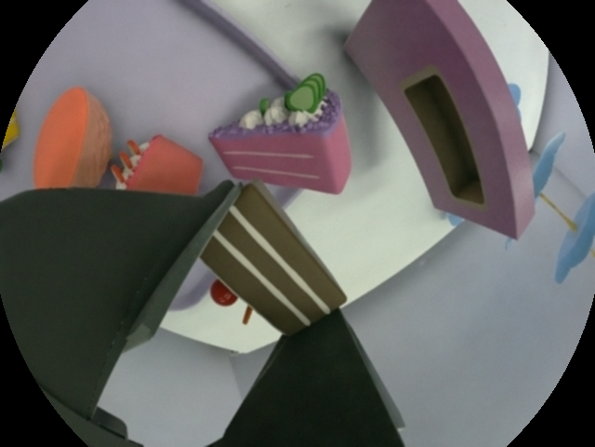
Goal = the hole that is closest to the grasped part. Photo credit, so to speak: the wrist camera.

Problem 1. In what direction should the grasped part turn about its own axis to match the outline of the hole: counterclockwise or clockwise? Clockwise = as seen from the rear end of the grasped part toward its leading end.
counterclockwise
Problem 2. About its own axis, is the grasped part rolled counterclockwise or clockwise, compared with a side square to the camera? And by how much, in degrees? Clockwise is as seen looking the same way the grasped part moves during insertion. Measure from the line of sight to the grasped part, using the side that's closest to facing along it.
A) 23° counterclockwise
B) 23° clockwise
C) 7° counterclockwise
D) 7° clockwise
B
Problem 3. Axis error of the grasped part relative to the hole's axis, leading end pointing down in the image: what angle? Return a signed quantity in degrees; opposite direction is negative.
-1
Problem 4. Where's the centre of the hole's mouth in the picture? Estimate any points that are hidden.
[449, 144]
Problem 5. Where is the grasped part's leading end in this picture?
[305, 239]
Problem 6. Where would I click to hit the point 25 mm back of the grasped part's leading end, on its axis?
[258, 272]
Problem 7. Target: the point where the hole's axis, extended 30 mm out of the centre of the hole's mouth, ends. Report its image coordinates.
[410, 174]
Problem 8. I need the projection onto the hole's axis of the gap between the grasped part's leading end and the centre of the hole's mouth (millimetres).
84.7
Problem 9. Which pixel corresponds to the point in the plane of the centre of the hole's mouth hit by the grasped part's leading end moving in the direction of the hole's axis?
[444, 140]
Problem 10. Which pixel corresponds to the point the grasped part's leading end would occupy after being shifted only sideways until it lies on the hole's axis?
[309, 246]
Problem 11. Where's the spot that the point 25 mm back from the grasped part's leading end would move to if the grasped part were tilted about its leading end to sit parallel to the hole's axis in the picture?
[258, 270]
